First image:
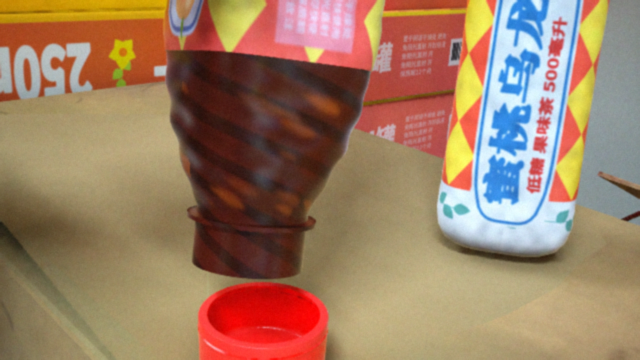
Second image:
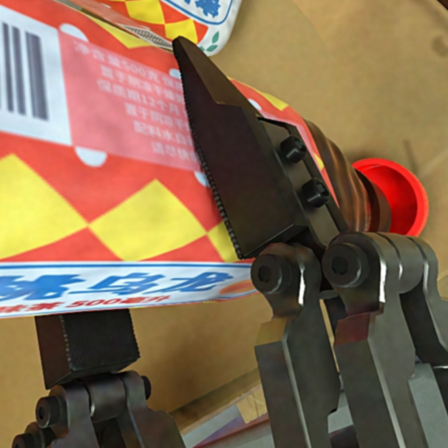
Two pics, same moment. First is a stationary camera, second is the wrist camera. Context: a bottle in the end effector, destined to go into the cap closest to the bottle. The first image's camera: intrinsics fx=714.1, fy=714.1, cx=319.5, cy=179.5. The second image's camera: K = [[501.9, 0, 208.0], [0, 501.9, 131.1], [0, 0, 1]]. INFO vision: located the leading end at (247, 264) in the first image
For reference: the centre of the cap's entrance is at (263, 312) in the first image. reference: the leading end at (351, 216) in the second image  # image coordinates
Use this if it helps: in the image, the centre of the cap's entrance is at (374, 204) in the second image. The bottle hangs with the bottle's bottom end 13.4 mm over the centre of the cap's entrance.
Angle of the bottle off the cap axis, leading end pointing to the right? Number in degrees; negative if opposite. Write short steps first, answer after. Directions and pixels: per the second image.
Leading end at (351, 216)
50 mm back along its center line: (278, 204)
If it were straight, that would be at (307, 216)
The difference has a component of 30.8 px to the left
At about 2.85 px/mm, that's 30.8 / 2.85 = 10.8 mm
Its back end leans asin(10.8 / 50) = 12° that way, so its leading end points to the right
Final answer: 12

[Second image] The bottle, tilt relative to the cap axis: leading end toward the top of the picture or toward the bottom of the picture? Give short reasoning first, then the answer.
Leading end at (351, 216)
50 mm back along its center line: (278, 204)
If it were straight, that would be at (307, 216)
The difference has a component of 11.7 px toward the top of the picture
At about 3.07 px/mm, that's 11.7 / 3.07 = 3.8 mm
Its back end leans asin(3.8 / 50) = 4° that way, so its leading end points toward the bottom of the picture
Final answer: down

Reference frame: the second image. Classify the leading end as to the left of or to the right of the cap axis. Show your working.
Leading end at (351, 216), cap at (374, 204)
Gap along the axis ≈ 13.4 mm
Pushed straight in, it lands at (359, 216)
Its miss has a component of 14.8 px to the left
Scale that way ≈ 2.38 px/mm
Offset = 14.8 / 2.38 = 6.2 mm
Final answer: left

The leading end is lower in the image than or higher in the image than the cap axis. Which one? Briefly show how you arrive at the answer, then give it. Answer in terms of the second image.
Leading end at (351, 216), cap at (374, 204)
Gap along the axis ≈ 13.4 mm
Pushed straight in, it lands at (359, 216)
Its miss has a component of 12.1 px toward the bottom of the picture
Scale that way ≈ 2.38 px/mm
Offset = 12.1 / 2.38 = 5.1 mm
Final answer: lower
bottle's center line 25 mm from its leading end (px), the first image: (255, 183)
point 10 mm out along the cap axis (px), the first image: (265, 283)
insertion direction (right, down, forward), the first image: [-0.06, 0.94, 0.33]
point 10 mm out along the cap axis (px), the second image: (368, 204)
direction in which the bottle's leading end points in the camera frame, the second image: [0.69, 0.20, 0.70]
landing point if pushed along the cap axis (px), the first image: (246, 302)
